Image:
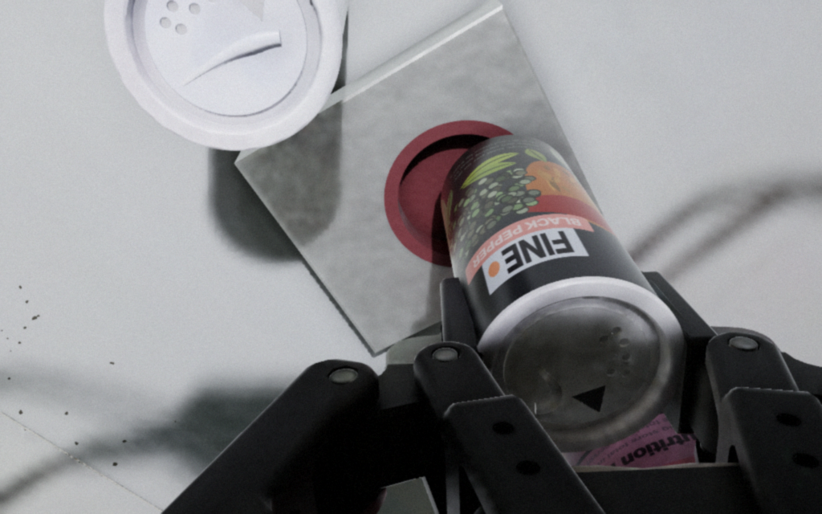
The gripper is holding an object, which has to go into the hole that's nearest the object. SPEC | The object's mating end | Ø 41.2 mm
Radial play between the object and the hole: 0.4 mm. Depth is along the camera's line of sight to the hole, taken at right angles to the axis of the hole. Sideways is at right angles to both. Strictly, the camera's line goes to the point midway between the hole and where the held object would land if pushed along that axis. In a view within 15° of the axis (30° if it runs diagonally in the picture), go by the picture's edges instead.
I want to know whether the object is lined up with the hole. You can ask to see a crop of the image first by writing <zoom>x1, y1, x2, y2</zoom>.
<zoom>340, 50, 730, 440</zoom>
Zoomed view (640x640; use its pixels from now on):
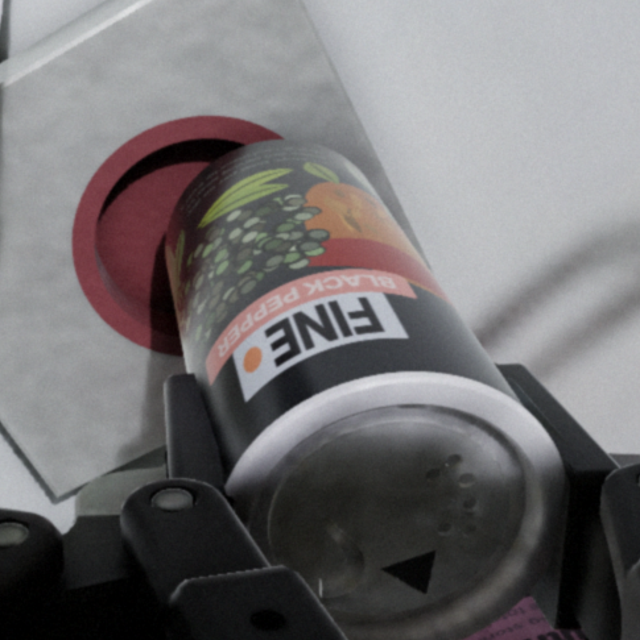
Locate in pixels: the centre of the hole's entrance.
(202, 242)
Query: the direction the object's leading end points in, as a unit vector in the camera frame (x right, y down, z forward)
[-0.04, -0.47, 0.88]
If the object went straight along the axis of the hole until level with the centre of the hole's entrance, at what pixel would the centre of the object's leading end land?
(268, 231)
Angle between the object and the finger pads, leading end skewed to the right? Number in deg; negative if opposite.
-3
